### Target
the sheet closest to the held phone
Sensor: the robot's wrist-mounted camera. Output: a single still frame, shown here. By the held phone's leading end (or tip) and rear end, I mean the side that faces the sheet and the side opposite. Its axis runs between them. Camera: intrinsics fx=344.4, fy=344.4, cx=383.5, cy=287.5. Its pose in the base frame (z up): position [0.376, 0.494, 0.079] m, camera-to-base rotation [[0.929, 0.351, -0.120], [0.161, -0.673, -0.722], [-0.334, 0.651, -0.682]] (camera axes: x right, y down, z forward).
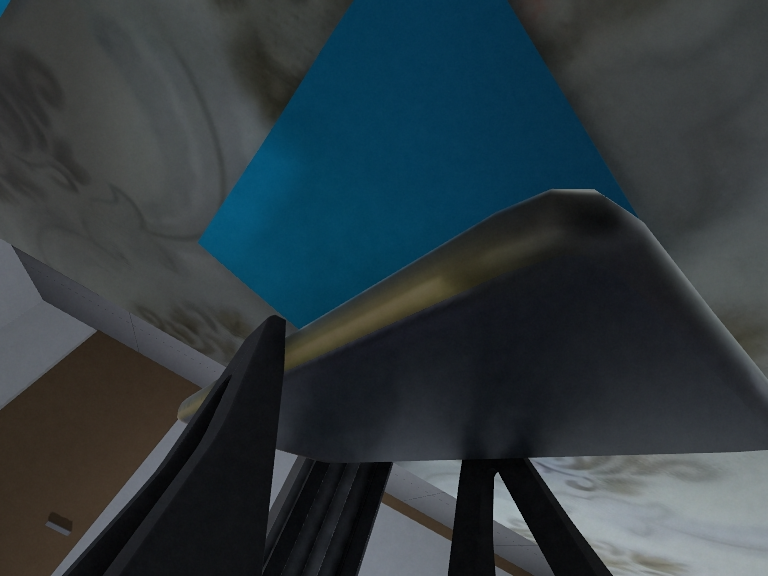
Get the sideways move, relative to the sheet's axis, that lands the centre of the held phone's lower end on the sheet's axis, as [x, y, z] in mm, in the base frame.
[-22.1, 18.0, 0.0]
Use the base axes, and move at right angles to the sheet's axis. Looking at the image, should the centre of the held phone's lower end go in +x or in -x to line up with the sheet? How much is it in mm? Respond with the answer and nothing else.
-x, 22.1 mm
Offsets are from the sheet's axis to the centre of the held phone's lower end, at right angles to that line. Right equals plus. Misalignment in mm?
24.4 mm
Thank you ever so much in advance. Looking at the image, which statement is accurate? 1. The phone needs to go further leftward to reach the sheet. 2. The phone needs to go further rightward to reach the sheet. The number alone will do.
1
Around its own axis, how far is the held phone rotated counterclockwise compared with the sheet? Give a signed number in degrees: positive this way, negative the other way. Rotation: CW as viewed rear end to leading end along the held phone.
1
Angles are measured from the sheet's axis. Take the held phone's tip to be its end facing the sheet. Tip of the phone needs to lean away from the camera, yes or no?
Yes
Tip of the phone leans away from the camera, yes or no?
No
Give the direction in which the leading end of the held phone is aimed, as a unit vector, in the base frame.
[-0.22, 0.15, -0.96]
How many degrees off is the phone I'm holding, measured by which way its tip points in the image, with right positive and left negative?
-14°
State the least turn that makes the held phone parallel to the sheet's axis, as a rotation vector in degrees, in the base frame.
[-9, -13, 0]
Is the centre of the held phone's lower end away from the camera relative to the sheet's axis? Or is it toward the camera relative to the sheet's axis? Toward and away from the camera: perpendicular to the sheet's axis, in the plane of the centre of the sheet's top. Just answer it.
away
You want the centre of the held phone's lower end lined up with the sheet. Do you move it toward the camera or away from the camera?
toward
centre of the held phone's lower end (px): (378, 400)
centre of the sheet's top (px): (371, 253)
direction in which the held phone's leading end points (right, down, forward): [0.14, -0.80, 0.58]
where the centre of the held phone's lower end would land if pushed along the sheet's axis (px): (416, 305)
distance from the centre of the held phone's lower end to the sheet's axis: 28.5 mm
